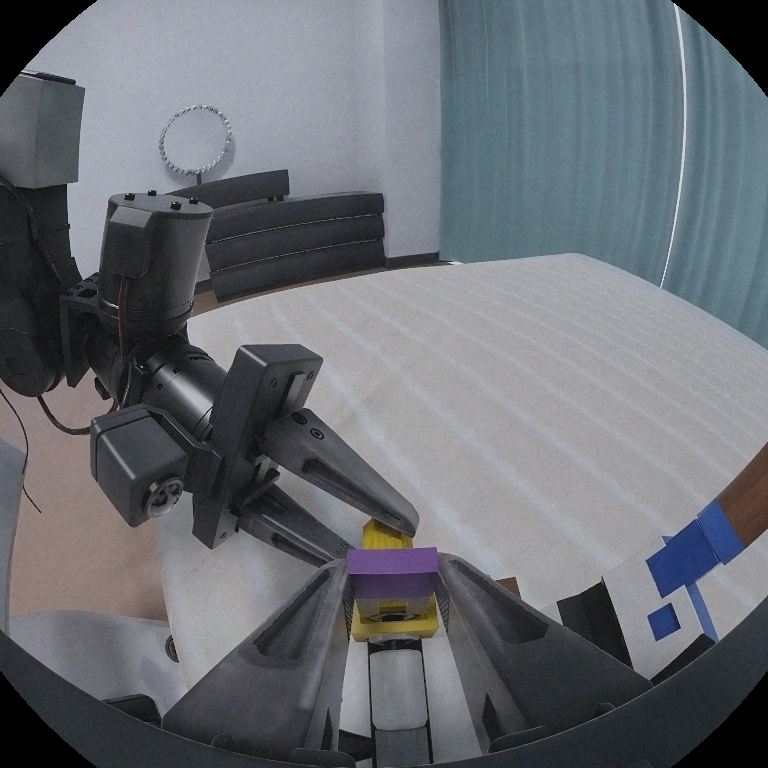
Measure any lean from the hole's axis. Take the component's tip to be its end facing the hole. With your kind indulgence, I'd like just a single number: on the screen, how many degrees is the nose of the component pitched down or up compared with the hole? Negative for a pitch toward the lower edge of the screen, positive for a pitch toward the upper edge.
-5°
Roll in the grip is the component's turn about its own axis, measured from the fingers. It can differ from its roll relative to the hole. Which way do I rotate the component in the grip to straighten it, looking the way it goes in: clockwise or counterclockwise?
counterclockwise
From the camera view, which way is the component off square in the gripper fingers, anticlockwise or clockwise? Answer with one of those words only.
clockwise
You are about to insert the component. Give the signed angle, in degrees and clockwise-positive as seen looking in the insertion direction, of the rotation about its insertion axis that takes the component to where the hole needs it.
-2°
